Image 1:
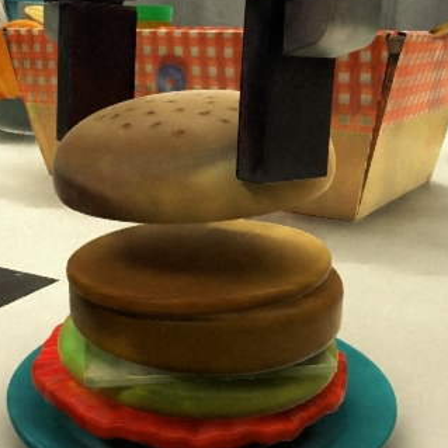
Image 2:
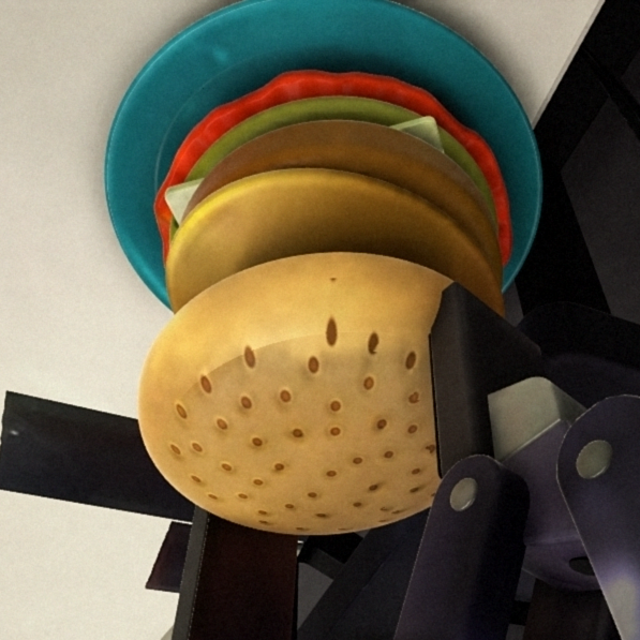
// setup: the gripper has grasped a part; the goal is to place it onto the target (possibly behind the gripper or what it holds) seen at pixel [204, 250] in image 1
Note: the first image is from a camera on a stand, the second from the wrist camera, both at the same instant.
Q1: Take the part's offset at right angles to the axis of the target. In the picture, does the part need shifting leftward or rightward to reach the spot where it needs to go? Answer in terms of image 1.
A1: It needs shifting rightward.
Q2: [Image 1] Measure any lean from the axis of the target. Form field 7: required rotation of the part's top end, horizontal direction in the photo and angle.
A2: Right, 4°
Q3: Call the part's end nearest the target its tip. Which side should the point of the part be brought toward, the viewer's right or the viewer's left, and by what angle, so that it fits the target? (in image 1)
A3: The viewer's left, 4°
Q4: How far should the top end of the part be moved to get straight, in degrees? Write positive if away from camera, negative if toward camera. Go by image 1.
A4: +4°
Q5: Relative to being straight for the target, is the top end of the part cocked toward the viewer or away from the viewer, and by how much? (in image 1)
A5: Toward the viewer, 4°
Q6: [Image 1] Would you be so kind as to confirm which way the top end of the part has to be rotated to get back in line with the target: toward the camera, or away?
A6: Away
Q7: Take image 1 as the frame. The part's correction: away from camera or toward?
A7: Toward the camera.
